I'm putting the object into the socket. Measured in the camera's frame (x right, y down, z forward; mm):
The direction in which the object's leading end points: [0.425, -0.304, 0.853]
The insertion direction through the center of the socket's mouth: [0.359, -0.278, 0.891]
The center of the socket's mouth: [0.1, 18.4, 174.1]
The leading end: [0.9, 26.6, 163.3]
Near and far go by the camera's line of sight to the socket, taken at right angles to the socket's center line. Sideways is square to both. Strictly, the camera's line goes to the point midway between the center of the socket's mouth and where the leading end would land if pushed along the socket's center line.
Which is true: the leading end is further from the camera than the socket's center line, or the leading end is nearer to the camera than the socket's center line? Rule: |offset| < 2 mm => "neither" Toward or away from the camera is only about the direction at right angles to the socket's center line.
neither
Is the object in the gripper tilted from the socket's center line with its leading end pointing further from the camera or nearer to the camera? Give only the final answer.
nearer
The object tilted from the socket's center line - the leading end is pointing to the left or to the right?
right
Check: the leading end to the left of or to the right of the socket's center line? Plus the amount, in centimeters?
0.70 cm right
